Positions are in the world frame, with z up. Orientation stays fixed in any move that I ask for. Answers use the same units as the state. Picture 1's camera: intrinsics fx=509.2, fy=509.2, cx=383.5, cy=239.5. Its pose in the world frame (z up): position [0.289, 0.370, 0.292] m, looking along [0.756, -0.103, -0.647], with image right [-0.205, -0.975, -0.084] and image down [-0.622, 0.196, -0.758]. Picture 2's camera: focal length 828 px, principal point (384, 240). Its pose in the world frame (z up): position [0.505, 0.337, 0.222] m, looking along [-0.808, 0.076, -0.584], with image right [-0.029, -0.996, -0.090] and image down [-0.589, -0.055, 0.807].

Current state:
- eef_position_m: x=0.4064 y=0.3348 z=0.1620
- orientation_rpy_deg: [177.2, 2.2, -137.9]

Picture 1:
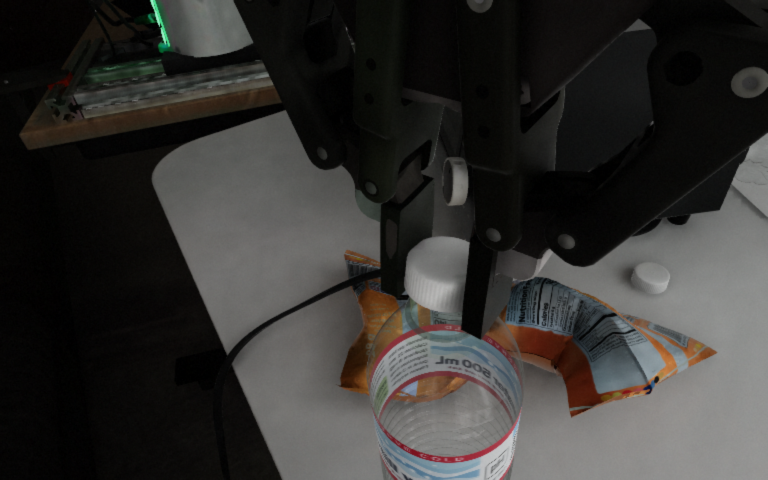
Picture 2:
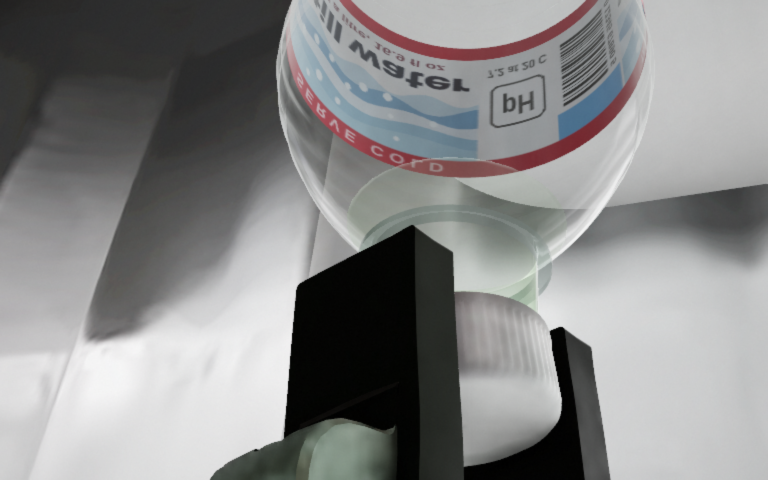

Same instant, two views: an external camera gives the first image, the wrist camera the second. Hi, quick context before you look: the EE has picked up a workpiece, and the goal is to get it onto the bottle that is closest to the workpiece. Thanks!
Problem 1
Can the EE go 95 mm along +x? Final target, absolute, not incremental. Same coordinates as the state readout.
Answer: x=0.5014 y=0.3348 z=0.1620
